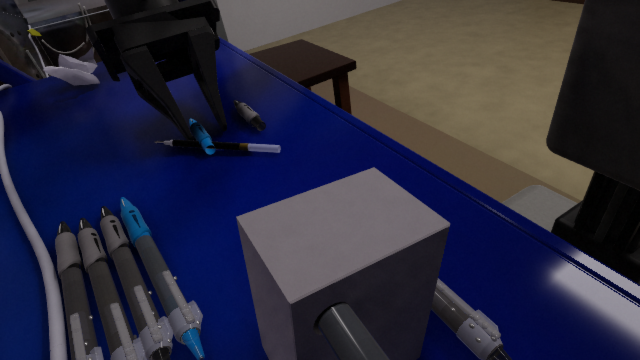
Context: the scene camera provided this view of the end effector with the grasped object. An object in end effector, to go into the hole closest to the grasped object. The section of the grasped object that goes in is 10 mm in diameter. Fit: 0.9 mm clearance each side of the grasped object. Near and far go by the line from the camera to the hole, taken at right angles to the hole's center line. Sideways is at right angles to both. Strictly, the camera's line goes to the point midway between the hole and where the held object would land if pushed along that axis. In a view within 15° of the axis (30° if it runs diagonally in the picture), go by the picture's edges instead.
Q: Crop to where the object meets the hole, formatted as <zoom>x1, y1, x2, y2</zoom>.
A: <zoom>270, 240, 390, 360</zoom>
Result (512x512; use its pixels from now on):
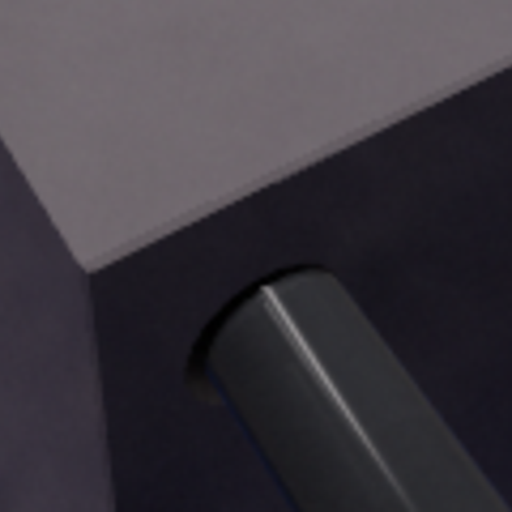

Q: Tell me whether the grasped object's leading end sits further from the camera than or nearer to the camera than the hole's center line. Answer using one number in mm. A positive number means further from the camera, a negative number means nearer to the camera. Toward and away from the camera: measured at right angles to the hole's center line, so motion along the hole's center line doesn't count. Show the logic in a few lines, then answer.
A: Leading end at (275, 330), hole at (265, 334)
Gap along the axis ≈ 1.6 mm
Pushed straight in, it lands at (261, 311)
Its miss has a component of 20.2 px nearer to the camera
Scale that way ≈ 8.23 px/mm
Offset = 20.2 / 8.23 = 2.5 mm
Final answer: -2.5

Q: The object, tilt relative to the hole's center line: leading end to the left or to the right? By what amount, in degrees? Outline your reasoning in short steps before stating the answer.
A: Leading end at (275, 330)
10 mm back along its center line: (366, 463)
If it were straight, that would be at (367, 460)
The difference has a component of 2.6 px to the left
At about 17.78 px/mm, that's 2.6 / 17.78 = 0.1 mm
Its rear end leans asin(0.1 / 10) = 1° that way, so its leading end points to the right
Final answer: 1° right

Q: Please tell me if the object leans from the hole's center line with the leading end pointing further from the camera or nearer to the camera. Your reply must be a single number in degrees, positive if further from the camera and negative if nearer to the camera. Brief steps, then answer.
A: If it were straight, the object would be seen about 61° from end-on
It's seen about 62° from end-on
Its rear end leans 62 - 61 = 1° further from the camera, so its leading end points nearer to the camera
Final answer: -1
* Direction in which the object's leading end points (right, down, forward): [-0.50, -0.49, 0.71]
